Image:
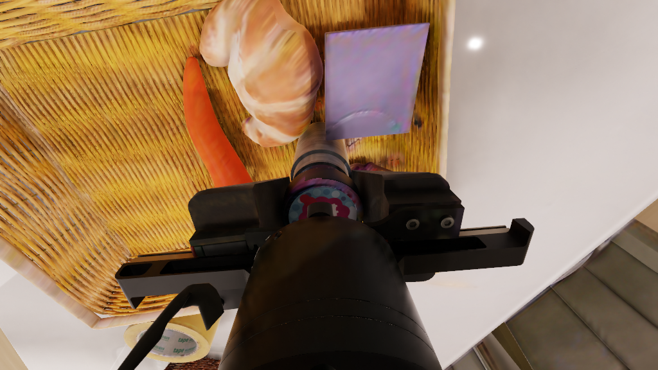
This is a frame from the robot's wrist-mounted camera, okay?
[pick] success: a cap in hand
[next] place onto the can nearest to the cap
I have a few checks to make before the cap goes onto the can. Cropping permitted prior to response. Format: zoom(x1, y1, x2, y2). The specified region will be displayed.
zoom(270, 120, 410, 260)
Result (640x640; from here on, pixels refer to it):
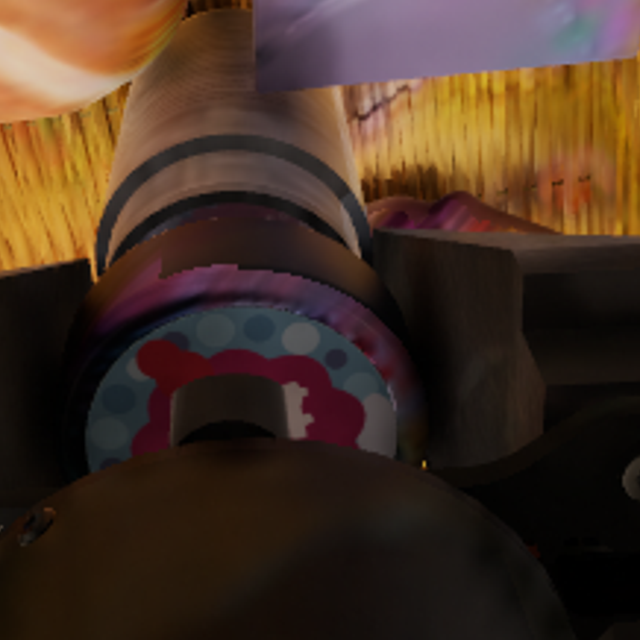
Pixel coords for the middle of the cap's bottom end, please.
(239,376)
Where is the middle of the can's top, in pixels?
(234,310)
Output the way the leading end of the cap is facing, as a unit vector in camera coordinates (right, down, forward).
[-0.05, -0.45, 0.89]
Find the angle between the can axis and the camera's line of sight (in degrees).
33 degrees
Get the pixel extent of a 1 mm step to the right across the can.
6.7
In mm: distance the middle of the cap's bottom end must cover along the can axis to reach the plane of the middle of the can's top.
12.3 mm
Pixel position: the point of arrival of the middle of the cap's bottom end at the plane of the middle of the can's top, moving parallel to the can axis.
(238,327)
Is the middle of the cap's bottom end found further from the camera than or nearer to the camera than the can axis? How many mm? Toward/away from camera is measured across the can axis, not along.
further, 3.1 mm
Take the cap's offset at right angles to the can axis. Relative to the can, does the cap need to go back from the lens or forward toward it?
Forward toward the lens, 3.1 mm.
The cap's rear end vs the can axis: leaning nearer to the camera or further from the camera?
nearer
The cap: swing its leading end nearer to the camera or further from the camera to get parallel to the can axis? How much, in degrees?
nearer, 5 degrees
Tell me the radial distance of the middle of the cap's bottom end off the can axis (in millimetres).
3.2 mm
